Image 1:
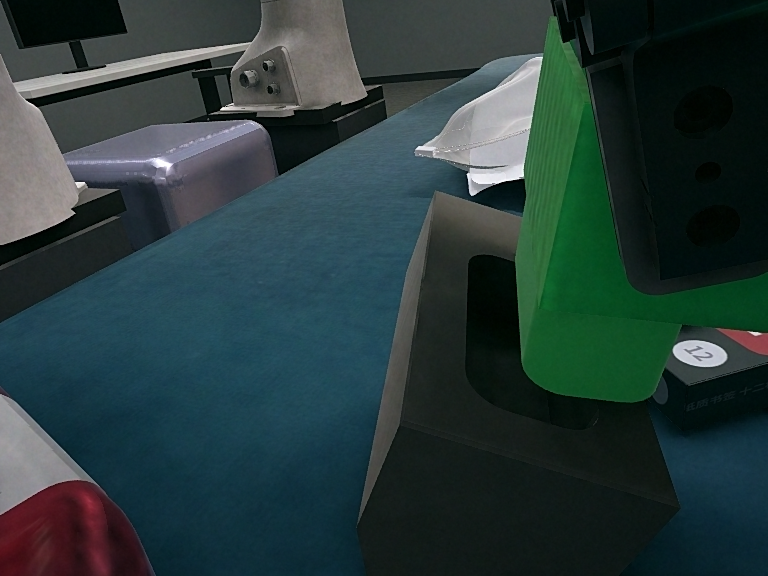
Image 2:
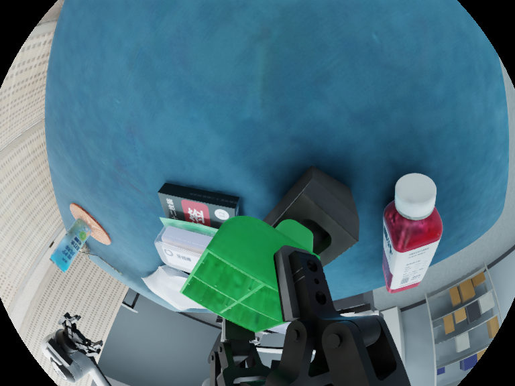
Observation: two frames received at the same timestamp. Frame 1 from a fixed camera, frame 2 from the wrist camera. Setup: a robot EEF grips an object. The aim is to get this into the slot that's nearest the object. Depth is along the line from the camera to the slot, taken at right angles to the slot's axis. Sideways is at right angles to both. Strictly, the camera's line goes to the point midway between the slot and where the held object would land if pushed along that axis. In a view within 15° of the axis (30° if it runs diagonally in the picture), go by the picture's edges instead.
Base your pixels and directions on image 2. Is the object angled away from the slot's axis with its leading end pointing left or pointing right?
left
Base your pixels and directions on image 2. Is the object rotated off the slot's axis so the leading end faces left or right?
left
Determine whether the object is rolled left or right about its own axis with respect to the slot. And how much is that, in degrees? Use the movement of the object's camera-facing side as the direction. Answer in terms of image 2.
0°
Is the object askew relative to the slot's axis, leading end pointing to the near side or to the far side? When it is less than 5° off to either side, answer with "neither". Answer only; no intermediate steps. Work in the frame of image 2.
neither
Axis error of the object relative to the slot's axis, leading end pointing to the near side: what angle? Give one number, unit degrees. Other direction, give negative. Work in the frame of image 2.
1
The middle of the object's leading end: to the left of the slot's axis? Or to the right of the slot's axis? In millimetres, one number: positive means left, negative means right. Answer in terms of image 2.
12.5
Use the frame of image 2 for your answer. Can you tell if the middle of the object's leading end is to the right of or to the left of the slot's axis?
left
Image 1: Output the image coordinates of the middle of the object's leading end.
x=576, y=311
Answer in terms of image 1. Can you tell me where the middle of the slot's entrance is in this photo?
x=525, y=327
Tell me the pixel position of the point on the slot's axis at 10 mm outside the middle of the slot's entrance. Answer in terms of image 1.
x=542, y=294
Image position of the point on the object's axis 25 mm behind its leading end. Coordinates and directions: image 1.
x=600, y=220
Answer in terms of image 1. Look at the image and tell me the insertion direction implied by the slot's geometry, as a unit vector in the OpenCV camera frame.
[-0.26, 0.79, 0.56]
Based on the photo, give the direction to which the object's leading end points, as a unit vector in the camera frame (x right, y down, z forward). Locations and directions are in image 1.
[-0.02, 0.81, 0.58]
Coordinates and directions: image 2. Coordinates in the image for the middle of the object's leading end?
x=279, y=247
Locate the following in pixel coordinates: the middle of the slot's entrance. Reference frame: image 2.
x=296, y=249
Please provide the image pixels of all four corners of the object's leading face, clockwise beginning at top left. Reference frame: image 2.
x=287, y=214, x=318, y=235, x=273, y=272, x=247, y=257
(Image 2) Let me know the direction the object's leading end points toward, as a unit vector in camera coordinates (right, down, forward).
[0.25, -0.46, 0.85]
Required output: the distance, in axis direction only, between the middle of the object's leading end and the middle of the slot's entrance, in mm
4.7 mm
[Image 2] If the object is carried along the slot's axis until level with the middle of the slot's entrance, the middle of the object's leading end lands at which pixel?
x=281, y=244
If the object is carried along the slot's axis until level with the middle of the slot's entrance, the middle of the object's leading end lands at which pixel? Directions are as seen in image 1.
x=567, y=326
